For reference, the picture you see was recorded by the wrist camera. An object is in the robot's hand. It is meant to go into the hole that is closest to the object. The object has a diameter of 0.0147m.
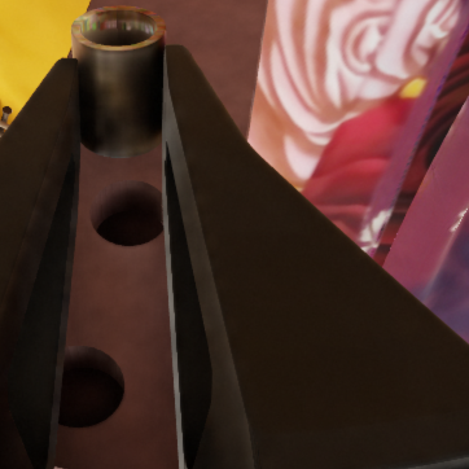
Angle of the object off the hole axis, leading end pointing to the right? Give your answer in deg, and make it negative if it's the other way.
-1
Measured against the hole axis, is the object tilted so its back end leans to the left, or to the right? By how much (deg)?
right, 1°
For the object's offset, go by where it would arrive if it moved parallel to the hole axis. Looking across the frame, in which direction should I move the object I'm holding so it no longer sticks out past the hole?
To the right.
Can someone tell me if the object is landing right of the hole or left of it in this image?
It's landing left of it.
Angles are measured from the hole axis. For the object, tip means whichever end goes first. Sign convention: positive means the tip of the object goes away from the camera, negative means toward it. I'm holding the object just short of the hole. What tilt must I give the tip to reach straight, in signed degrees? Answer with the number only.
15
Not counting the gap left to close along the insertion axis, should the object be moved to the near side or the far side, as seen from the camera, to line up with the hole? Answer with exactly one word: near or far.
far
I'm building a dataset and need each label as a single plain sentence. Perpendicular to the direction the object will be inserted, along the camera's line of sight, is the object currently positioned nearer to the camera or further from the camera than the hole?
It is positioned nearer to the camera.
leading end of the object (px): (122,131)
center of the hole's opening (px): (129,212)
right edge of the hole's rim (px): (169,209)
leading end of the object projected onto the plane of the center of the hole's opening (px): (127,223)
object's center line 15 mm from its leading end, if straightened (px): (118,71)
